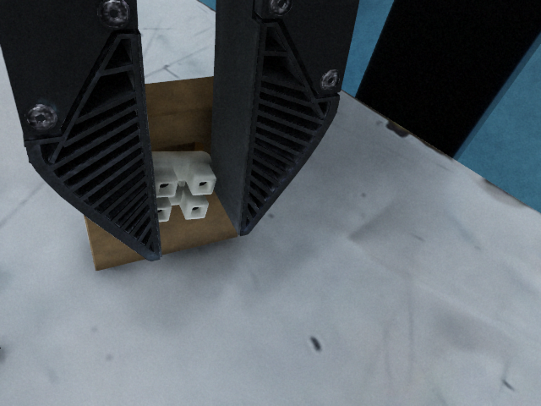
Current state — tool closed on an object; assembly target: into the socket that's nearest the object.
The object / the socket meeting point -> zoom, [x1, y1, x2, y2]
[90, 110, 240, 260]
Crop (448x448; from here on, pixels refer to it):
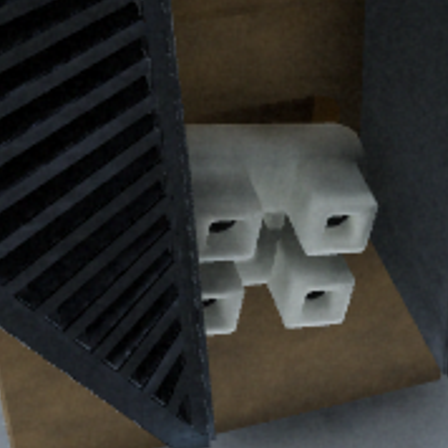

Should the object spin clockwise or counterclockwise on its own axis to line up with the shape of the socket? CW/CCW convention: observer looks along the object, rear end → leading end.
counterclockwise

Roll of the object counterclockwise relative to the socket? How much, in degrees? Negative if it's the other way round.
-12

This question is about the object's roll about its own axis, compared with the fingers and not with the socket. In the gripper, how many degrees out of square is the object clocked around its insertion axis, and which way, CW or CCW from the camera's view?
11° CW

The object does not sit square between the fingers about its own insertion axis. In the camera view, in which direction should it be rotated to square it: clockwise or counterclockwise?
Counterclockwise
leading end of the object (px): [236, 182]

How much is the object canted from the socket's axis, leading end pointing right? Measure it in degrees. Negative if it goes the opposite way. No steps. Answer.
-2
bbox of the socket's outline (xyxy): [102, 91, 342, 255]

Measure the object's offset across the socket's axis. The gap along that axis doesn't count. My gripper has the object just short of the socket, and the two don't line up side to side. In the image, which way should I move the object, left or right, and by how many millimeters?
Left, 1 mm

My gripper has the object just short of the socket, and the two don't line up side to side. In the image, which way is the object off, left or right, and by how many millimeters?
Right, 1 mm

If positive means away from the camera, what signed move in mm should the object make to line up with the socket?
+3 mm

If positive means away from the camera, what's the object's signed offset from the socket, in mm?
-3 mm
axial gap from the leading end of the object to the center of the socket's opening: 4 mm
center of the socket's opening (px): [225, 175]

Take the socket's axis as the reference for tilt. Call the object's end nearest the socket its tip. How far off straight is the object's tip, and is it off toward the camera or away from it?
7°, away from the camera
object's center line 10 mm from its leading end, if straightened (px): [262, 254]
